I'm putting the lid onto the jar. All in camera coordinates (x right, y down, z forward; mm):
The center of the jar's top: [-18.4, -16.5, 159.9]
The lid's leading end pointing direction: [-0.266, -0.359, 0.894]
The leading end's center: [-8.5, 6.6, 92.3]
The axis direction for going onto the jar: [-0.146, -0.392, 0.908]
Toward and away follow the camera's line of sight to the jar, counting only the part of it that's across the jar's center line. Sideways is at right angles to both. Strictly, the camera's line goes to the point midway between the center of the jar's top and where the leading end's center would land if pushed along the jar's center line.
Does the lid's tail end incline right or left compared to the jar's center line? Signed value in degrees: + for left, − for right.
-7
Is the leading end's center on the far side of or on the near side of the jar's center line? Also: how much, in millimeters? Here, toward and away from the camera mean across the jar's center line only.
6 mm to the near side
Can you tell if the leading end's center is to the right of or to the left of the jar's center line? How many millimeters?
0 mm
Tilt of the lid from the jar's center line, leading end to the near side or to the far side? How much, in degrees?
1 deg to the far side
